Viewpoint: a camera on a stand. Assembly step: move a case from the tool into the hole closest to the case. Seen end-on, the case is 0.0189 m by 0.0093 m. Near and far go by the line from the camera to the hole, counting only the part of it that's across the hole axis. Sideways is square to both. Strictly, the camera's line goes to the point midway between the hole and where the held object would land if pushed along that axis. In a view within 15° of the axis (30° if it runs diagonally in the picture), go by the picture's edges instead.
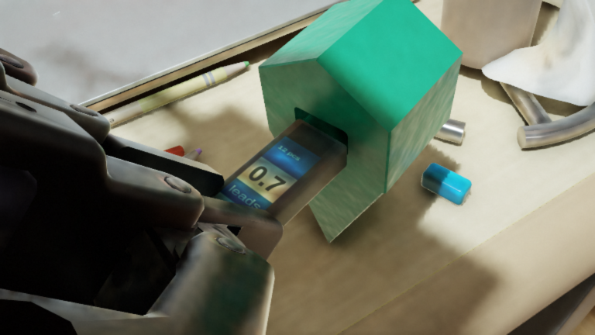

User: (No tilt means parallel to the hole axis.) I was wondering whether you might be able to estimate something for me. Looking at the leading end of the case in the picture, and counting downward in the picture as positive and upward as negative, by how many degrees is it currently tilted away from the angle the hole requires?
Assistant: +2.6°
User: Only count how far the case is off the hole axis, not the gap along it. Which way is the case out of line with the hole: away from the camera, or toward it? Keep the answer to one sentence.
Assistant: It is out of line toward the camera.
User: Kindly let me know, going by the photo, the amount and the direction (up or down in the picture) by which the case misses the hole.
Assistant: Down, 2.6 mm
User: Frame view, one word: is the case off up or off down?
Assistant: down
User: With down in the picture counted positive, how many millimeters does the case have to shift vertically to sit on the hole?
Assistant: -2.6 mm
